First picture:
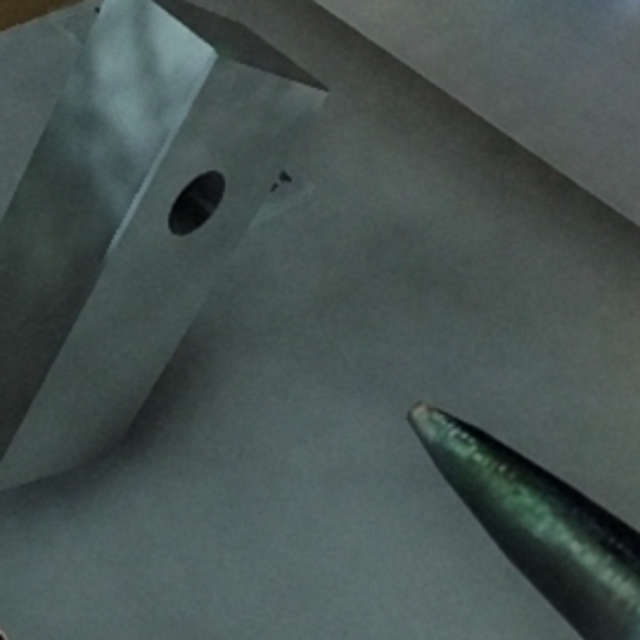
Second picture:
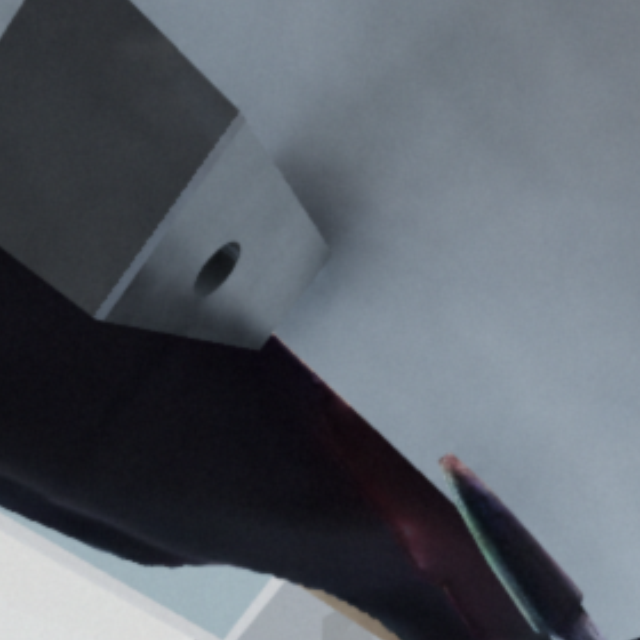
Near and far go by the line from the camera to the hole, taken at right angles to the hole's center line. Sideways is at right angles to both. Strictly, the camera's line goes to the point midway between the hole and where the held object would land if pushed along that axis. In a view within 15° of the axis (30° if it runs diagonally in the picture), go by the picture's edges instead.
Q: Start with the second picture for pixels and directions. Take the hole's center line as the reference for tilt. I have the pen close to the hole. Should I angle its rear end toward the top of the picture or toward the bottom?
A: Top
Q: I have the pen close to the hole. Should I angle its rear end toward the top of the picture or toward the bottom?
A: Top
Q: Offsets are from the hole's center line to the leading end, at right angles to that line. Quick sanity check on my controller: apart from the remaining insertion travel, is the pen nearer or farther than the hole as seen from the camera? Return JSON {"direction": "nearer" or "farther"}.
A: {"direction": "farther"}
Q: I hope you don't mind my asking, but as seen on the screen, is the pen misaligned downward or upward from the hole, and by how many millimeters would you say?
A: Upward, 1 mm
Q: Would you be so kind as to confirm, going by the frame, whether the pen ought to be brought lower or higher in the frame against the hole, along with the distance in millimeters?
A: Lower, 1 mm
